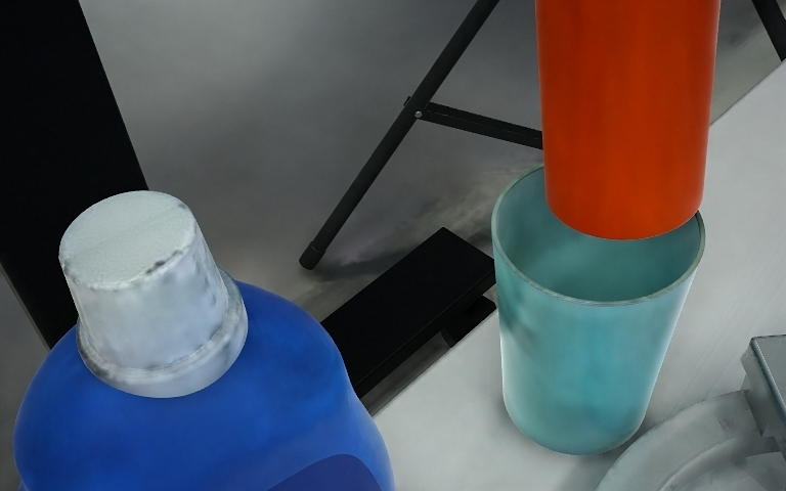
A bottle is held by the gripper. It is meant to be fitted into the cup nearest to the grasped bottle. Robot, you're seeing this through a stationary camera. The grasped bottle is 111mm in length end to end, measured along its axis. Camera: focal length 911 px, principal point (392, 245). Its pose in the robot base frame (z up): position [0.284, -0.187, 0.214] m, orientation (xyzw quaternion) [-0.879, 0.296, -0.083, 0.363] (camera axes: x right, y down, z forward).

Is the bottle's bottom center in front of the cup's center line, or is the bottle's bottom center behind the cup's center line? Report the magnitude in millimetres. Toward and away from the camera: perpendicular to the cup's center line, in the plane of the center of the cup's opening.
6.2 mm behind
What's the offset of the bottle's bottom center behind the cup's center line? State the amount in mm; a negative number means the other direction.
6.2
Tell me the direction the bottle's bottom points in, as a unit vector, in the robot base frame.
[-0.01, -0.14, -0.99]
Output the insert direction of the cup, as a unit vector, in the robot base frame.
[0.00, 0.00, -1.00]
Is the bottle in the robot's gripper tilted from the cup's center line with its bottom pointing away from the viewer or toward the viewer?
Toward
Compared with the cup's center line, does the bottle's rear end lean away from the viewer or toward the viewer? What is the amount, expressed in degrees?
6° away
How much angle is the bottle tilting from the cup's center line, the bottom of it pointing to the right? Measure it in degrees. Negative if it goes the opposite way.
6
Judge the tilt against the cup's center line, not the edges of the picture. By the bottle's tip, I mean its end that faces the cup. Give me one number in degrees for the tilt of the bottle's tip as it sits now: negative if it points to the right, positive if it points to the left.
-6°
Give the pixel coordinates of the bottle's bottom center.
(622, 193)
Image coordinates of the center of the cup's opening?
(596, 224)
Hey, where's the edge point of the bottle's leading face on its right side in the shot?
(702, 197)
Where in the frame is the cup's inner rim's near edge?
(585, 299)
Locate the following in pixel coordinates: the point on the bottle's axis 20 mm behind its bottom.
(624, 117)
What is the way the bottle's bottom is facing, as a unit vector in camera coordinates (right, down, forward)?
[0.14, 0.77, 0.63]
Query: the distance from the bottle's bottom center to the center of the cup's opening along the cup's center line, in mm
4.4
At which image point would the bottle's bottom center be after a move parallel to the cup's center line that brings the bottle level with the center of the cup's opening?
(620, 207)
